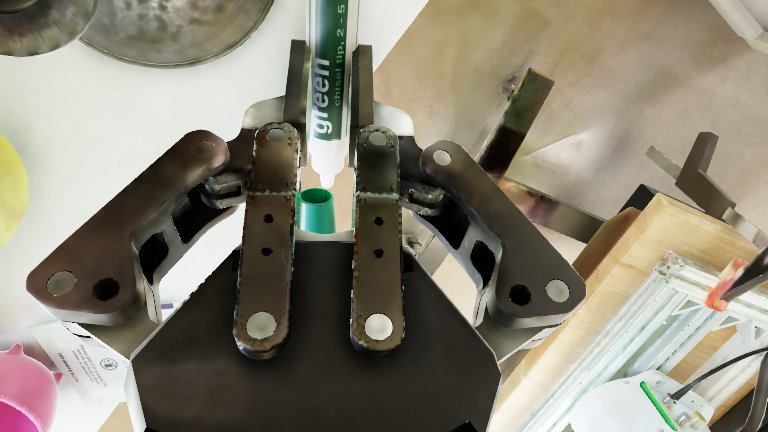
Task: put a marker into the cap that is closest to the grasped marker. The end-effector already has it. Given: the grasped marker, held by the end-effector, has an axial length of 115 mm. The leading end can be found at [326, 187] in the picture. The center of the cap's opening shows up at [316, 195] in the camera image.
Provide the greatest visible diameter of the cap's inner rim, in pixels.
31 px
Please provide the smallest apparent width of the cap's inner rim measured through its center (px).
15 px
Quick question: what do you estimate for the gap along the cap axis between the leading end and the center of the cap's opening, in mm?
5 mm
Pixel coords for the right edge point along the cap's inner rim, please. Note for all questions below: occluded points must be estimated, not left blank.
[331, 196]
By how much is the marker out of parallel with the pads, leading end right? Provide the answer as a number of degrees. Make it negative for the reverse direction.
0
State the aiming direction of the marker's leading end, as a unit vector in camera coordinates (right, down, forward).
[-0.11, 0.70, 0.70]
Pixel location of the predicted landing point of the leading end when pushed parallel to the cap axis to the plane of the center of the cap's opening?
[326, 198]
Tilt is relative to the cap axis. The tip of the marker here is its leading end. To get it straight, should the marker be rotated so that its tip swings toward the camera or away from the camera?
Toward the camera
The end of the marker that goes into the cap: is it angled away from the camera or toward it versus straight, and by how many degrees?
Away from the camera, 13°
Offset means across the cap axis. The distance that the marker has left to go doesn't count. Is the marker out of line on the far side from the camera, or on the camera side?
On the camera side, 2 mm.
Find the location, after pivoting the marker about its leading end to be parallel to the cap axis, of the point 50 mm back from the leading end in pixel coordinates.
[329, 69]
